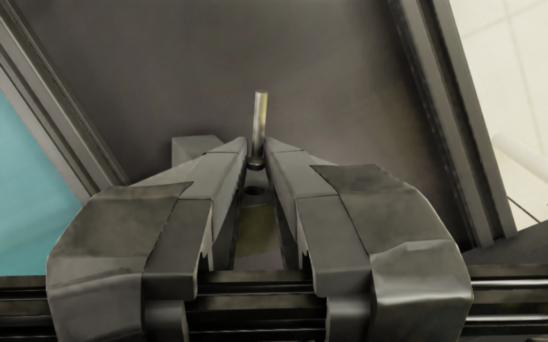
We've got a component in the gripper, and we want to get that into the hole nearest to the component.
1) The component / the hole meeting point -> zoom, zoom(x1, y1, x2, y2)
zoom(180, 70, 320, 210)
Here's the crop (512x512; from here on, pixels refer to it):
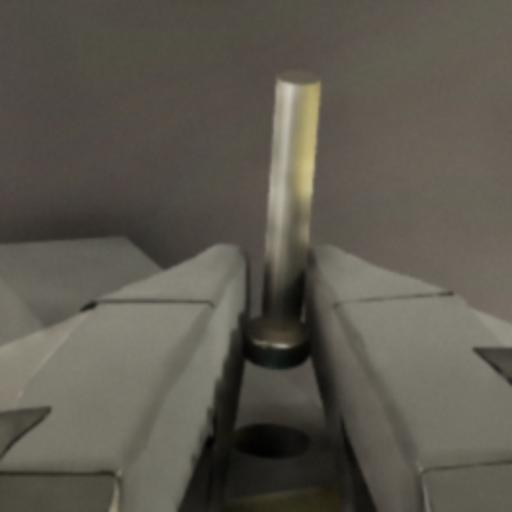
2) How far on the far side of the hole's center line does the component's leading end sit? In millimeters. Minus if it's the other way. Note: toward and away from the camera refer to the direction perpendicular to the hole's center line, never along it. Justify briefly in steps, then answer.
Leading end at (275, 355), hole at (270, 440)
Gap along the axis ≈ 10.5 mm
Pushed straight in, it lands at (268, 451)
Its miss has a component of 10.8 px toward the camera
Scale that way ≈ 4.06 px/mm
Offset = 10.8 / 4.06 = 2.7 mm
So: -2.7
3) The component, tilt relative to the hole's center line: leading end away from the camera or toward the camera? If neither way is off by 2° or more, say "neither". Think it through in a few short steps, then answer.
Leading end at (275, 355)
20 mm back along its center line: (289, 166)
If it were straight, that would be at (289, 158)
The difference has a component of 6.6 px toward the camera
At about 2.73 px/mm, that's 6.6 / 2.73 = 2.4 mm
Its rear end leans asin(2.4 / 20) = 7° that way, so its leading end points away from the camera
So: Away
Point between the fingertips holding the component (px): (276, 273)
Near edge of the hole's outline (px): (269, 458)
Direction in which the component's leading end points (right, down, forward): [-0.08, 0.87, 0.48]
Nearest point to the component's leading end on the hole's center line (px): (277, 345)
